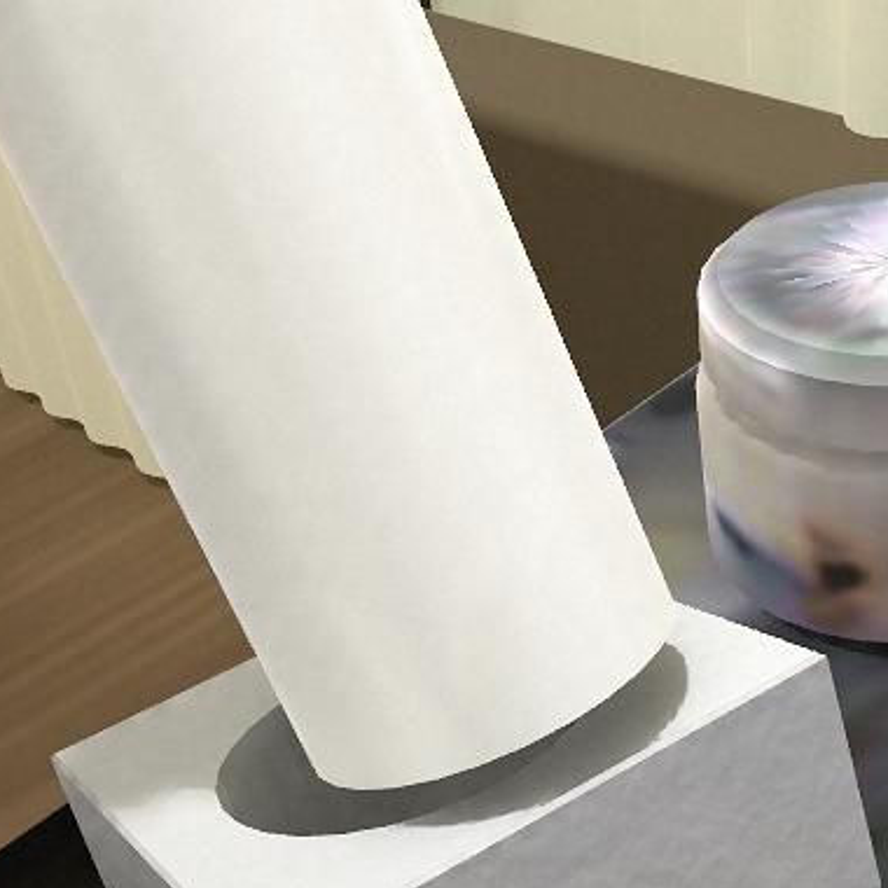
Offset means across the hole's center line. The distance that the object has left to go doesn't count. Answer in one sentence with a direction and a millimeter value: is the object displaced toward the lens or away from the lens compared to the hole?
It is displaced 7 mm toward the lens.
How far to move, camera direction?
7 mm away from the camera.
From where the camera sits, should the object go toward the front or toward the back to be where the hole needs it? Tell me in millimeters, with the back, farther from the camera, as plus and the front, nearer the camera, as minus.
+7 mm
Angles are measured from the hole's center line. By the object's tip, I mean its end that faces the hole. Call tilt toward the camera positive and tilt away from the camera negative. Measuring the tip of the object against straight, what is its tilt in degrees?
+4.1°
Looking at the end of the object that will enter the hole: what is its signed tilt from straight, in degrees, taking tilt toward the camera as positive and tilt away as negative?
4.1°
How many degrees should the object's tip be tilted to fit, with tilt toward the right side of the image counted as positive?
-6.9°
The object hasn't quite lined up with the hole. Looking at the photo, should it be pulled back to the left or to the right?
It should be pulled back to the left.
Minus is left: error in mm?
11 mm
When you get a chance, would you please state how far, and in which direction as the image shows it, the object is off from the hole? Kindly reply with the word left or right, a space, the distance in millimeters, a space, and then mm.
right 11 mm
